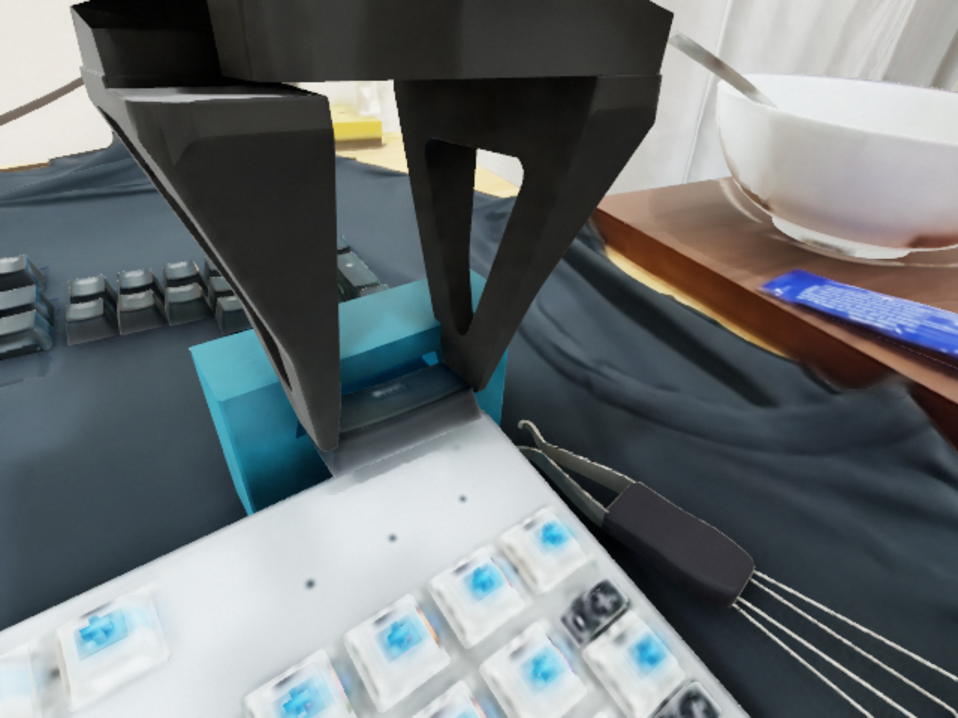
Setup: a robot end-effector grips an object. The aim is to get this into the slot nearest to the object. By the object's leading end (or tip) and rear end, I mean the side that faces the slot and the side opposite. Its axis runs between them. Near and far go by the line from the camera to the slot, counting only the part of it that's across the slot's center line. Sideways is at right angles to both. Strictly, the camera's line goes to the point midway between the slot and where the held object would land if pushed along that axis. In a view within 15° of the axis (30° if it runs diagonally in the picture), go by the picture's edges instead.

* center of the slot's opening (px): (373, 390)
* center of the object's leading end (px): (381, 391)
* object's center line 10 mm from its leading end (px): (399, 412)
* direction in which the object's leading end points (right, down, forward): [-0.59, -0.49, 0.64]
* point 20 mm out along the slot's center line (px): (413, 435)
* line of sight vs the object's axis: 45 degrees
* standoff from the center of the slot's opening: 1.0 mm
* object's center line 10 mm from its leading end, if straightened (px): (400, 412)
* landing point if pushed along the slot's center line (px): (379, 389)
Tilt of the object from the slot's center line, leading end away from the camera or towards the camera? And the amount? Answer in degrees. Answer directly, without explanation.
1 degree away
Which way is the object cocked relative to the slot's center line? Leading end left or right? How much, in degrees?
0 degrees
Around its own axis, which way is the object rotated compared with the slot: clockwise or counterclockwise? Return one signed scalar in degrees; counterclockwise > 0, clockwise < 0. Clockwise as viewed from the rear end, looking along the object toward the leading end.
-3
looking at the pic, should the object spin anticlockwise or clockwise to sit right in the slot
anticlockwise
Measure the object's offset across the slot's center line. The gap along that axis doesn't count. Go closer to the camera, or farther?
Closer.
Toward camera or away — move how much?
0.9 mm toward the camera.
